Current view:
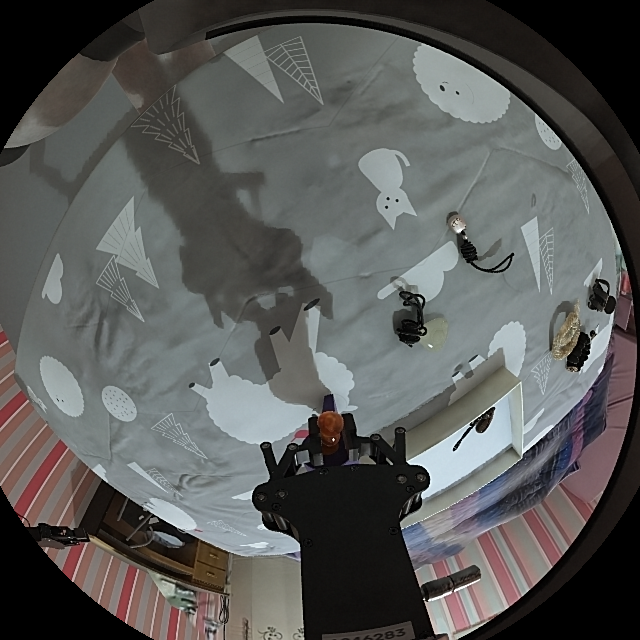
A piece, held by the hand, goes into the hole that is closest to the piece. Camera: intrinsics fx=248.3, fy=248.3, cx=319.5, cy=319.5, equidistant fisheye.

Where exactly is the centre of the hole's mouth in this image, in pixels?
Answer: [327, 446]
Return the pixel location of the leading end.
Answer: [329, 444]
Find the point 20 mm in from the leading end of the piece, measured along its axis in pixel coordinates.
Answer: [330, 429]
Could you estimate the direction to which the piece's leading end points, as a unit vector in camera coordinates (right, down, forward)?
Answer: [0.01, 0.88, 0.47]
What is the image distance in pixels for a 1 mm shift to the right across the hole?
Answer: 1.3
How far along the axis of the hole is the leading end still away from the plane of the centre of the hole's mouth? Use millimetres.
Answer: 0.1 mm
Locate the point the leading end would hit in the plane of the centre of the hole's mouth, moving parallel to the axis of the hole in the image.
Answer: [329, 444]
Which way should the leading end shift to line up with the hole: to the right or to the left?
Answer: Left
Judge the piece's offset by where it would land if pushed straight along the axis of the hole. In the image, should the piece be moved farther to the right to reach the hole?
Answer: No
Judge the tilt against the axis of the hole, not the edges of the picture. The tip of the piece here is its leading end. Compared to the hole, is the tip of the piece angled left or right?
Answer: Left.
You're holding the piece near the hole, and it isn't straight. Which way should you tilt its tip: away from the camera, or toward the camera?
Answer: toward
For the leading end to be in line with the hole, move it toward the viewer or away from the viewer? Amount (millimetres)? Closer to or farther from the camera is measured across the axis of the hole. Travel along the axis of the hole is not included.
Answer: Toward, 1.1 mm
